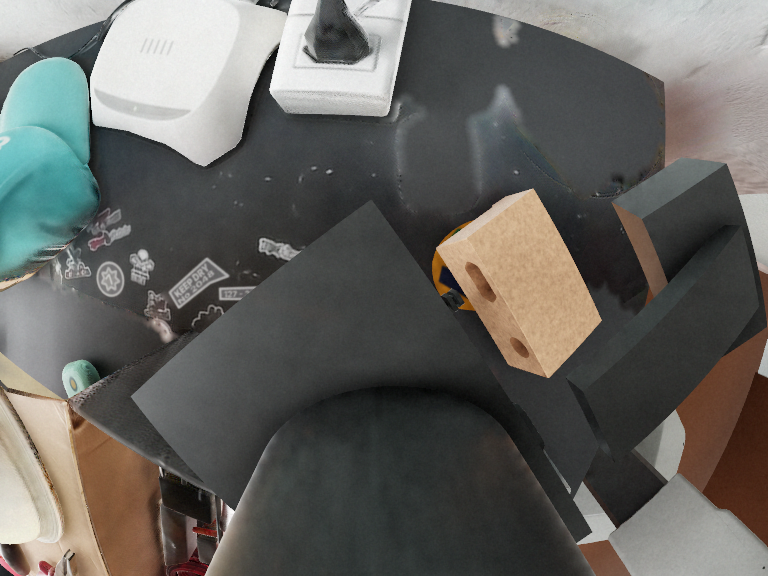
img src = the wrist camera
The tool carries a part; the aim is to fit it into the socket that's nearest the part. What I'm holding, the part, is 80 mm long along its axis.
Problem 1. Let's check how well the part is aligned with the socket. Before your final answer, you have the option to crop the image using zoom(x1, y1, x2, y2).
zoom(420, 230, 520, 330)
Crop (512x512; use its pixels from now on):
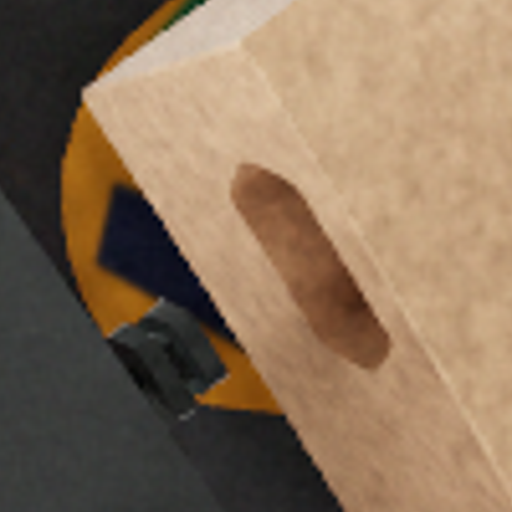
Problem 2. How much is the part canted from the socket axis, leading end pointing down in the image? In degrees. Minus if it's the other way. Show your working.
Leading end at [190, 341]
10 mm back along its center line: [113, 403]
If it were straight, that would be at [112, 402]
The difference has a component of 1.0 px down in the image
At about 10.39 px/mm, that's 1.0 / 10.39 = 0.1 mm
Its rear end leans asin(0.1 / 10) = 1° that way, so its leading end points up in the image
Final answer: -1
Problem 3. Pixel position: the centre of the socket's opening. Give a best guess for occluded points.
[309, 268]
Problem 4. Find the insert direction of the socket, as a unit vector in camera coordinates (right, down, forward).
[0.79, -0.58, 0.19]
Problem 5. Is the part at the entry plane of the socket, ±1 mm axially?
No
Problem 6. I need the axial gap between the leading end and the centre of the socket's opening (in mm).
15.8
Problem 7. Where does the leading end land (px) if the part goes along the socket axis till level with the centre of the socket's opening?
[305, 249]
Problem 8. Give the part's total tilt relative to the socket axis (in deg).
1
